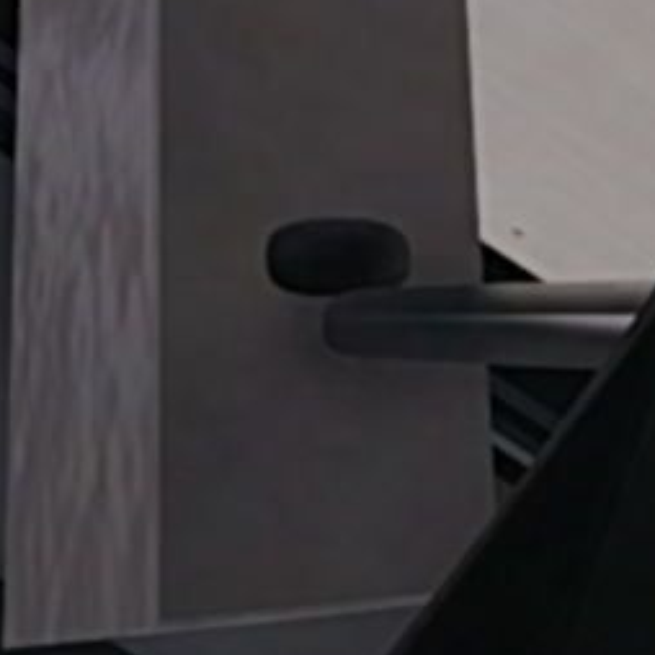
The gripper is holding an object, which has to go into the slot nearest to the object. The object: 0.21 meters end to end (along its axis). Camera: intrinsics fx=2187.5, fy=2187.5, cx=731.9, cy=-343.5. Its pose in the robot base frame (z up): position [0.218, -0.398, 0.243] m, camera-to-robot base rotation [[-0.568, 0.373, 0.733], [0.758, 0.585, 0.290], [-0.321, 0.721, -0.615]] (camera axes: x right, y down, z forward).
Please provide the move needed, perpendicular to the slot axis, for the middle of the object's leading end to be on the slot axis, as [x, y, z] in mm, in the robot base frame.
[0.0, -3.5, -4.4]
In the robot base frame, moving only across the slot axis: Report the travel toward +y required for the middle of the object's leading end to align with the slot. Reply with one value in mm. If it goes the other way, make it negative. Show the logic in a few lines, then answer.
Move toward the bottom of the picture ≈ -5.5 mm, along [0.00, 0.73, 0.68]
Move away from the viewer ≈ 0.8 mm, along [0.00, 0.68, -0.73]
y: -5.5 × 0.73 + 0.8 × 0.68 = -3.5 mm
Answer: -3.5
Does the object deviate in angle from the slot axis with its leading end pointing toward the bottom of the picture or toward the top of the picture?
Up
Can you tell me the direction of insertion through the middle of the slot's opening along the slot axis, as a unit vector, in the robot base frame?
[1.00, 0.00, 0.00]
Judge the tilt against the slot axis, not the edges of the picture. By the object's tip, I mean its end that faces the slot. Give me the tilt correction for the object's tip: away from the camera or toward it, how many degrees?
Toward the camera, 9°
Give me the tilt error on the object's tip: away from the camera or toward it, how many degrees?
Away from the camera, 9°
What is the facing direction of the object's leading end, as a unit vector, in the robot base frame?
[0.98, 0.04, -0.18]
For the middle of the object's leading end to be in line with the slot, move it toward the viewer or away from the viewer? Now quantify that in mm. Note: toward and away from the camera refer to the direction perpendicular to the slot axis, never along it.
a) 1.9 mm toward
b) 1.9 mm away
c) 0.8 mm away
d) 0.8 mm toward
c
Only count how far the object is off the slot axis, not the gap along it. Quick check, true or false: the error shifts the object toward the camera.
True
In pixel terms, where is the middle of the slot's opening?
(339, 257)
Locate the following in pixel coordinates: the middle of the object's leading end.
(375, 322)
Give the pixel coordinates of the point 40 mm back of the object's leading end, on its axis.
(593, 320)
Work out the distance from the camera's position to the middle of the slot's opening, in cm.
18.0 cm
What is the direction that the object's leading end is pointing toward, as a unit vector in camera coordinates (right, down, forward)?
[-0.47, 0.26, 0.84]
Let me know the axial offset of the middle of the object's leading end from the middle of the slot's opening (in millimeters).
4.0 mm
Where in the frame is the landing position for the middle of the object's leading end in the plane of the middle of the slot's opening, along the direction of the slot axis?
(352, 330)
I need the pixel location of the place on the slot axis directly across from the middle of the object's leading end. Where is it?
(362, 248)
